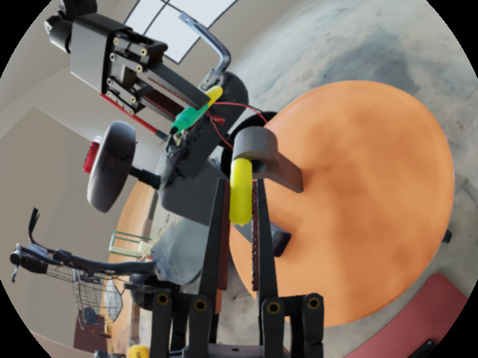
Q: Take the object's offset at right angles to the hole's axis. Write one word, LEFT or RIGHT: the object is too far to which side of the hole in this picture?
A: LEFT
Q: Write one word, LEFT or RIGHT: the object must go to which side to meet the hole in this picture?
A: RIGHT
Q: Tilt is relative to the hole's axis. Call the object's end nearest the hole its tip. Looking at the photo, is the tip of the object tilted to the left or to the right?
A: To the left.
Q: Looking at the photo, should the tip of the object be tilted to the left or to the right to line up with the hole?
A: To the right.
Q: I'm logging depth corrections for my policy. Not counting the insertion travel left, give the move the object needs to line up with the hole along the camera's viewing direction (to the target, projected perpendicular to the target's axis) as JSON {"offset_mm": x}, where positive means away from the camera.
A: {"offset_mm": 5.7}
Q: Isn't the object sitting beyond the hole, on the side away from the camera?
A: No
